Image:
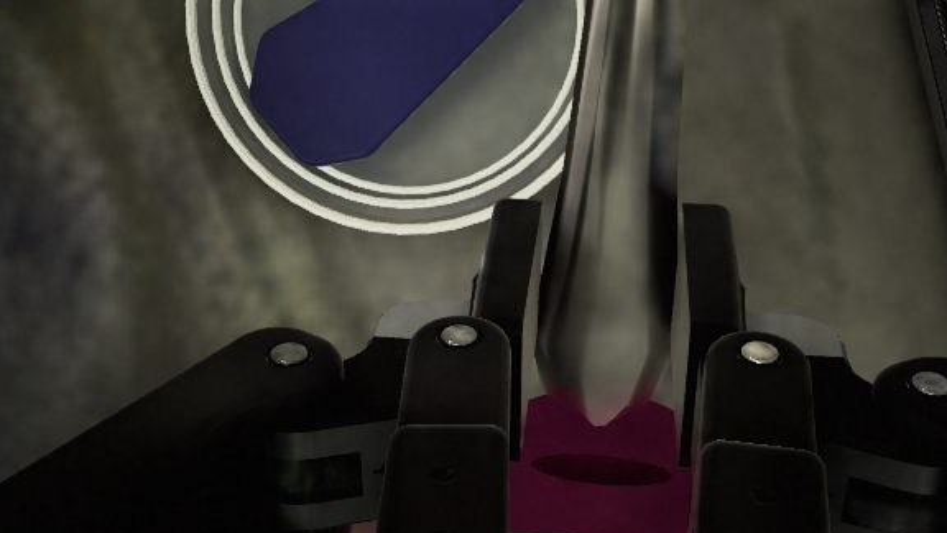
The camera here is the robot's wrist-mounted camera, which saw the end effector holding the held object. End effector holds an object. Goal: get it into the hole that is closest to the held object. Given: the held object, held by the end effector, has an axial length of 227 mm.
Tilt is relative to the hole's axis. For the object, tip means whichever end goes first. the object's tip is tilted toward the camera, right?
no

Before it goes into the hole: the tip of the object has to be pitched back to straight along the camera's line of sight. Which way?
Toward the lens

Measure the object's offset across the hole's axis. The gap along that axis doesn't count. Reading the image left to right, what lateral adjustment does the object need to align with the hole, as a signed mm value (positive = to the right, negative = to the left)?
+1.9 mm

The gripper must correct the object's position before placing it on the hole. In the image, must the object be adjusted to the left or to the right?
To the right

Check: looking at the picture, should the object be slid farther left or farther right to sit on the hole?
Farther right

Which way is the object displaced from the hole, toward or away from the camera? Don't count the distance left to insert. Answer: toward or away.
toward

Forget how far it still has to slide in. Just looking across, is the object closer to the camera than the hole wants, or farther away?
closer

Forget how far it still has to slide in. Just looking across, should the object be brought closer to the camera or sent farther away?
farther away
